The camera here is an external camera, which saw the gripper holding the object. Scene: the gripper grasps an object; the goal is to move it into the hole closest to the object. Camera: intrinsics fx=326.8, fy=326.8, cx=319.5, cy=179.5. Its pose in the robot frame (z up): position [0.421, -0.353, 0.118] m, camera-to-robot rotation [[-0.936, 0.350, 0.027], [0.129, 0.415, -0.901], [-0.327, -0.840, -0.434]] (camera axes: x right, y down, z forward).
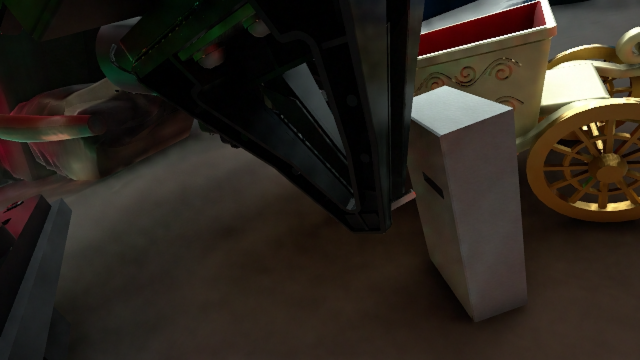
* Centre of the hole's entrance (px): (432, 184)
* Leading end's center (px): (414, 192)
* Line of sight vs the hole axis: 74.1°
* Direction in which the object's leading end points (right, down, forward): [0.84, -0.51, -0.19]
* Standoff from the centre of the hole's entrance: 6.8 mm
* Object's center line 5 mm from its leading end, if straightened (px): (399, 197)
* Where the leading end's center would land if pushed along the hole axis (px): (433, 185)

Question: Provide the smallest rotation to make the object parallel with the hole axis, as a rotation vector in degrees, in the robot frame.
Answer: [0, -13, 4]

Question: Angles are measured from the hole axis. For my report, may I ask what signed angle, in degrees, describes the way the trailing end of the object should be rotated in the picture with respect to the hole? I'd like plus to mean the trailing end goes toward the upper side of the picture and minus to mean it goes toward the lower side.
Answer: +9.1°

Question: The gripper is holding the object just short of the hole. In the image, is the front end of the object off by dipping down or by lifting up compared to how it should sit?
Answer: up

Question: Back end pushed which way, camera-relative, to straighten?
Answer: Toward the camera.

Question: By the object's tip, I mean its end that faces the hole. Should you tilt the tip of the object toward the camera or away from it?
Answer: away

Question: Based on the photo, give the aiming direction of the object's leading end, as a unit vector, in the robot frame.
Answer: [-0.97, 0.06, 0.23]

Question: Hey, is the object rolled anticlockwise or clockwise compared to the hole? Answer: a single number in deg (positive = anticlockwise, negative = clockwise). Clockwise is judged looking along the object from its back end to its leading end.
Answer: 8.6
